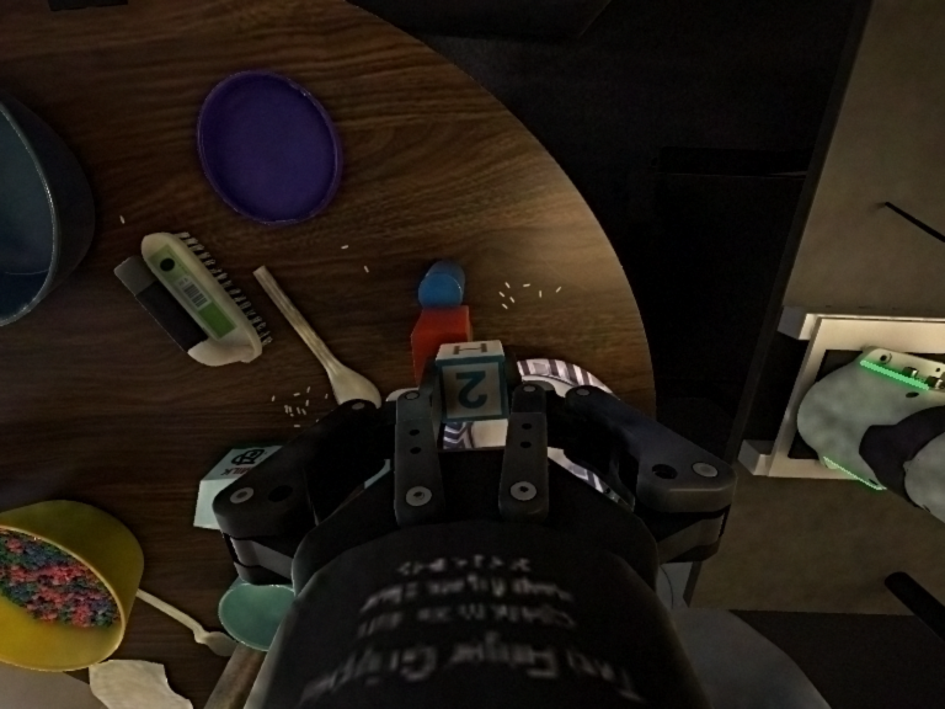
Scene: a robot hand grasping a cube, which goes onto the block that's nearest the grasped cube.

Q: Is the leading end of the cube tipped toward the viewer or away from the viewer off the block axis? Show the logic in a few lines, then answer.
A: If it were straight, the cube would be seen about 23° from end-on
It's seen about 17° from end-on
Its tail end leans 23 - 17 = 6° toward the viewer, so its leading end points away from the viewer
=> away
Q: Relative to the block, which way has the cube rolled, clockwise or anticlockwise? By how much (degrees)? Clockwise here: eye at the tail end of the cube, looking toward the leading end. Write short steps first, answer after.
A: Across its leading end, its midline runs from (443, 372) to (502, 368)
Matched to the block, that would run from (443, 371) to (502, 368)
So it's rolled about 2° anticlockwise
=> 2° anticlockwise
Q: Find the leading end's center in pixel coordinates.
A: (472, 370)
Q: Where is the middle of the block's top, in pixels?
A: (440, 360)
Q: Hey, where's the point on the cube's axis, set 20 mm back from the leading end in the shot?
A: (472, 382)
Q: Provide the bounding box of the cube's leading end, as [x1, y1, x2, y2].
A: [440, 339, 504, 400]
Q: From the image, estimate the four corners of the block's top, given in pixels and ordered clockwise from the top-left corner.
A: (410, 334), (467, 332), (470, 384), (415, 386)
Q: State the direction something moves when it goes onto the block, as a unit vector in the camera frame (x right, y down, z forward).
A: [0.00, -0.35, 0.94]
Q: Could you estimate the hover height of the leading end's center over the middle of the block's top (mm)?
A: 9.1
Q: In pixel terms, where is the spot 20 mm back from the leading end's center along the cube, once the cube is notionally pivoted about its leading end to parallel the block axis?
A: (472, 386)
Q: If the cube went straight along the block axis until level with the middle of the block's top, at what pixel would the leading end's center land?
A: (472, 363)
